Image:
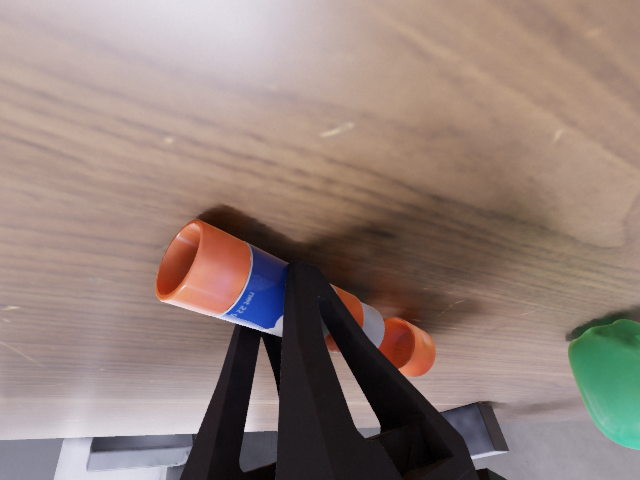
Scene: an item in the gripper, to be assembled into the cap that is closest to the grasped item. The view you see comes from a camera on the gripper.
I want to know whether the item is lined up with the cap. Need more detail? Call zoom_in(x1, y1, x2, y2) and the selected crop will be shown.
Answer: zoom_in(210, 140, 490, 420)
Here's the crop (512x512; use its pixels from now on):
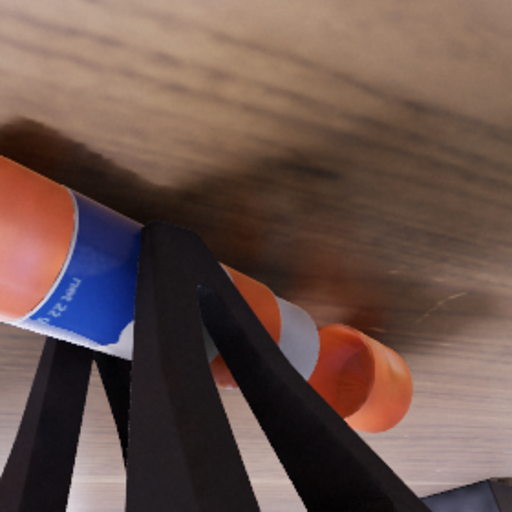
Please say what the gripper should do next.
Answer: Shift the item 2 mm to the near side. Then guide it straight in.
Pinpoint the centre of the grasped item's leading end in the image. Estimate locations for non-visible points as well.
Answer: [280, 349]
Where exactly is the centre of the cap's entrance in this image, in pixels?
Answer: [331, 370]
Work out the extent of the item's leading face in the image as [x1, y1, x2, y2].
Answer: [243, 304, 319, 397]
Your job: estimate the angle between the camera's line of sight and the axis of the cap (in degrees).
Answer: 33 degrees
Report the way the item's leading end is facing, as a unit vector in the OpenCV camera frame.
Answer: [0.66, 0.40, 0.63]
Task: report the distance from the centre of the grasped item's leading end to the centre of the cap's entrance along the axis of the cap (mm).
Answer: 23 mm
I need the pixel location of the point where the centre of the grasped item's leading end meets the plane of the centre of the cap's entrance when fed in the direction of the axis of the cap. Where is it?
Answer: [326, 368]
